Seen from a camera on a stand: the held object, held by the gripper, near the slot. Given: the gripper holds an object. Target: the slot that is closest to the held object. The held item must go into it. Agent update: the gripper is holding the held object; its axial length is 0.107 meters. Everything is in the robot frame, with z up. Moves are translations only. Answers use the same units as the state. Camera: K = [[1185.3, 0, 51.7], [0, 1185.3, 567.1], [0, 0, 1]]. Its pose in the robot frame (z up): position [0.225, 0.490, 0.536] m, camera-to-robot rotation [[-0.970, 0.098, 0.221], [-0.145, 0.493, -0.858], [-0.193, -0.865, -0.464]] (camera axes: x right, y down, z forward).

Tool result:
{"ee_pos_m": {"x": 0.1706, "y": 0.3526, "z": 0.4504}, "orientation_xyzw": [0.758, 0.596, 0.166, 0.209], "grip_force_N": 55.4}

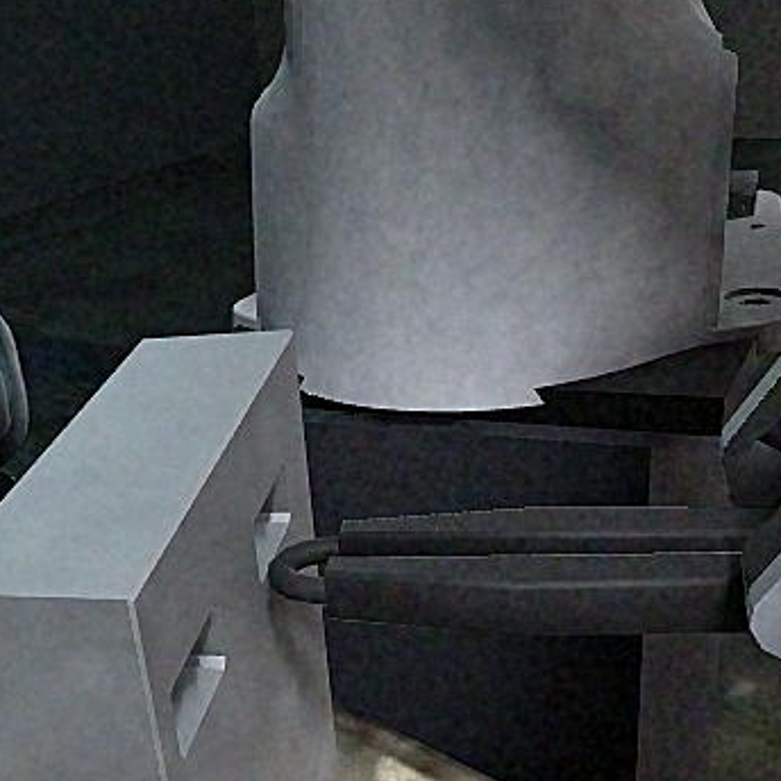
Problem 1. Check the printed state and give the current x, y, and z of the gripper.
{"x": 0.1706, "y": 0.3526, "z": 0.4504}
